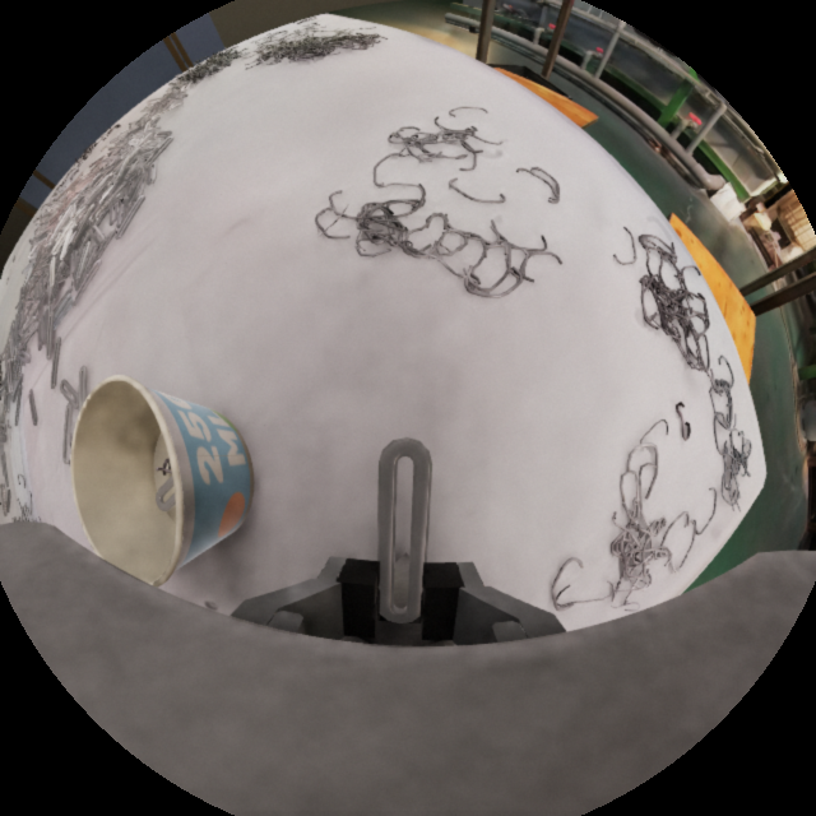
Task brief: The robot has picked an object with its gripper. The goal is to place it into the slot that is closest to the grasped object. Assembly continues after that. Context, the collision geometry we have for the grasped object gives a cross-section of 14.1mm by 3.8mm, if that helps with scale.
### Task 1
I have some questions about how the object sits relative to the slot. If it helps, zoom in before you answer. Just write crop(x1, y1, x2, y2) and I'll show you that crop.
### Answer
crop(300, 470, 490, 660)
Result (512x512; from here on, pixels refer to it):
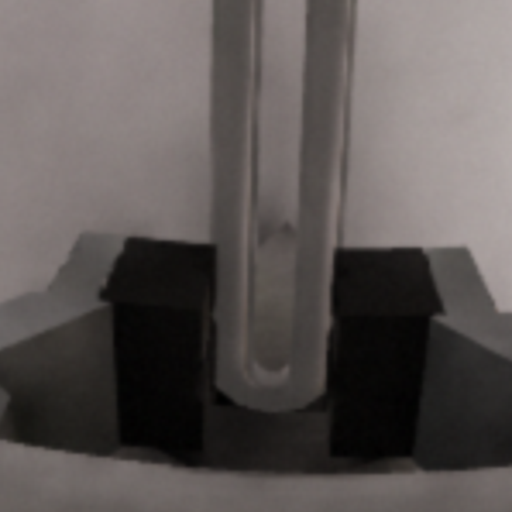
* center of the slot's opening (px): (268, 397)
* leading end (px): (270, 407)
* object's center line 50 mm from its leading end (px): (284, 11)
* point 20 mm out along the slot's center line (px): (275, 257)
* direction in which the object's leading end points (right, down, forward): [-0.04, 1.00, 0.01]
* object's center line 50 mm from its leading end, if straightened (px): (288, 2)
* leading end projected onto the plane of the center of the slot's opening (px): (269, 409)
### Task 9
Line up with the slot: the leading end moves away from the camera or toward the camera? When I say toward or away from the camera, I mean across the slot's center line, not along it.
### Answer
away
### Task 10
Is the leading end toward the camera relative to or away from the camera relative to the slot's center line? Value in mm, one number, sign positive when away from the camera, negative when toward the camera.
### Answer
-3
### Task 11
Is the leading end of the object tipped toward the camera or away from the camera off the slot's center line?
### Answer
away
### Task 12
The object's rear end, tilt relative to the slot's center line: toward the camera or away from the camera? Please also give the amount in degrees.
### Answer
toward, 6.5 degrees
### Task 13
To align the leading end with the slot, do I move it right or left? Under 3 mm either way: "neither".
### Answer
neither
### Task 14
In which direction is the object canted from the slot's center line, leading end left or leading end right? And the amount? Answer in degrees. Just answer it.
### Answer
right, 0.4 degrees
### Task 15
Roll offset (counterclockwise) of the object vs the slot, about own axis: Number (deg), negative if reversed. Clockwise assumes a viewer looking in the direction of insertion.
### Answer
-0.1
